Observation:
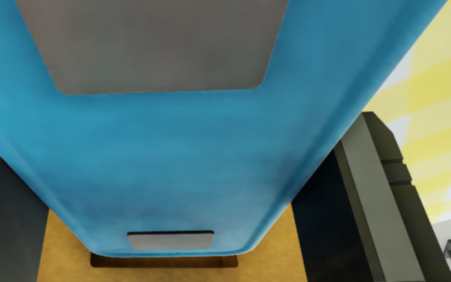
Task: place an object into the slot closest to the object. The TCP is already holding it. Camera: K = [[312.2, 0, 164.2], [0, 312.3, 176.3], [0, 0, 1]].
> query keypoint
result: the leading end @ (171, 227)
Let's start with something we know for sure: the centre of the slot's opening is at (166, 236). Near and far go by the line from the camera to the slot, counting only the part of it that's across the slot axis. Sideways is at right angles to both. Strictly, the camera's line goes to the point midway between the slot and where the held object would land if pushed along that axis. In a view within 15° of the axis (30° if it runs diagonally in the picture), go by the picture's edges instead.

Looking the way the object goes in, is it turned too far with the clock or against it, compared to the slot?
With it

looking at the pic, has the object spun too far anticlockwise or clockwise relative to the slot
clockwise

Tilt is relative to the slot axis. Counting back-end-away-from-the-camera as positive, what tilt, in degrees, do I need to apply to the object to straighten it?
11 degrees

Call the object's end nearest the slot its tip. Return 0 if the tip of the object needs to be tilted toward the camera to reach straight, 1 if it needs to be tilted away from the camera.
0

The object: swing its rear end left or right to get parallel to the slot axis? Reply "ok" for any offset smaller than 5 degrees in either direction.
Right

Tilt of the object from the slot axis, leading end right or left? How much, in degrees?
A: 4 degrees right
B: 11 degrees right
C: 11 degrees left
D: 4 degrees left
B

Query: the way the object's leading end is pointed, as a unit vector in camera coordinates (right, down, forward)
[0.04, 0.48, 0.88]

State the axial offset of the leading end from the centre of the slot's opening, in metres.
0.0082

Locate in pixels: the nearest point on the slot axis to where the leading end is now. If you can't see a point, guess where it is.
(171, 228)

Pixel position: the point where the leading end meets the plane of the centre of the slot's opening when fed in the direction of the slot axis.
(166, 235)

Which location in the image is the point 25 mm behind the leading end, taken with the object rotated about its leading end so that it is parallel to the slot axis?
(191, 195)

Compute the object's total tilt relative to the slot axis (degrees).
16
